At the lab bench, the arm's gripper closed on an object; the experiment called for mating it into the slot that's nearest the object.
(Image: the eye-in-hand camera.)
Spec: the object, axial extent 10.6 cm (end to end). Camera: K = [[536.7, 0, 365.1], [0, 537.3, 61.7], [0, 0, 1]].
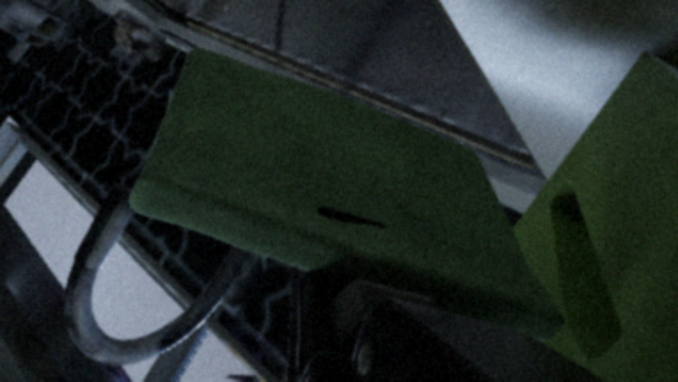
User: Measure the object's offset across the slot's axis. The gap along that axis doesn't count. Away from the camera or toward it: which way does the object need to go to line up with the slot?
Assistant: toward
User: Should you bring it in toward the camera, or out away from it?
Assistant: In toward the camera
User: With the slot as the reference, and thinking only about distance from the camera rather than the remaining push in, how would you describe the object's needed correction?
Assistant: Closer to the camera
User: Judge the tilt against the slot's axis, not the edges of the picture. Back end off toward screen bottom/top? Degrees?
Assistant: Toward screen bottom, 10°
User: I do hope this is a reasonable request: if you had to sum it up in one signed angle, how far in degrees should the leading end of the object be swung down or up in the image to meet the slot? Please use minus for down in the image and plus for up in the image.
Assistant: -10°
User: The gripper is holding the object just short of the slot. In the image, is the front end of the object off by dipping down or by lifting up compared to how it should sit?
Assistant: up
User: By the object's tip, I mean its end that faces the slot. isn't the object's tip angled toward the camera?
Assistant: no
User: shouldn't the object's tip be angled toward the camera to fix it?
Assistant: yes
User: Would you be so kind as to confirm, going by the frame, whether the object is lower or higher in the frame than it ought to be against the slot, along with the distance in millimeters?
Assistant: Lower, 3.9 mm
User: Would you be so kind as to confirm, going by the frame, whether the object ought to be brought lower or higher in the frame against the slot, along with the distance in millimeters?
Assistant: Higher, 3.9 mm
